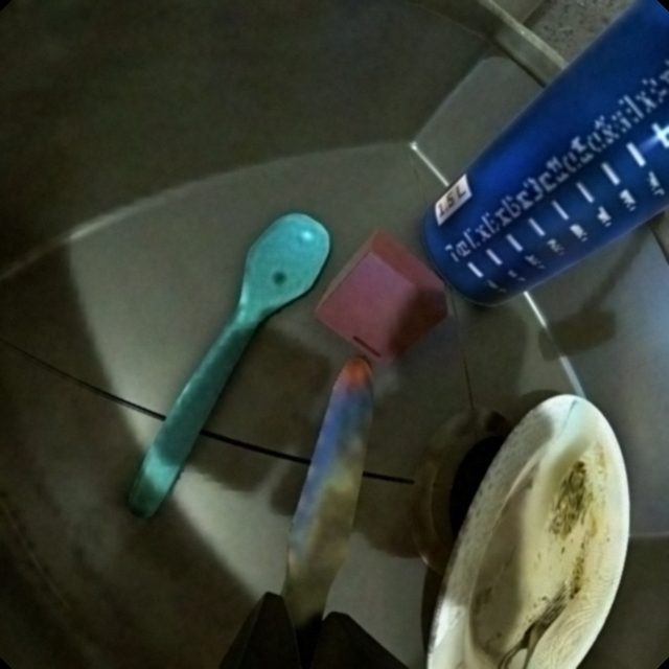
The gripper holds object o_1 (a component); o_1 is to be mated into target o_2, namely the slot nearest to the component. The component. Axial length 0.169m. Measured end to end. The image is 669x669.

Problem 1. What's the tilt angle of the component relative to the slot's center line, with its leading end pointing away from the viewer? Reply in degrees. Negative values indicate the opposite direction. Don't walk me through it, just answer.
0
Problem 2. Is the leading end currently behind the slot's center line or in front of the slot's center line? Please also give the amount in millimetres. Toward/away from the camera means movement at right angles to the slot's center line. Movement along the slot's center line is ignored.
2.8 mm in front
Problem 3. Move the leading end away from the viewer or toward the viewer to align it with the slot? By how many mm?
2.8 mm away
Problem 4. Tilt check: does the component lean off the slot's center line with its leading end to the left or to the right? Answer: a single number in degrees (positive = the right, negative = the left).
-1
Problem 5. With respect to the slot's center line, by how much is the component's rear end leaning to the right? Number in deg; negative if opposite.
1
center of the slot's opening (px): (367, 346)
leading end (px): (363, 359)
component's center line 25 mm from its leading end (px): (352, 404)
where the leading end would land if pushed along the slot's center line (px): (367, 341)
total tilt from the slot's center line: 1°
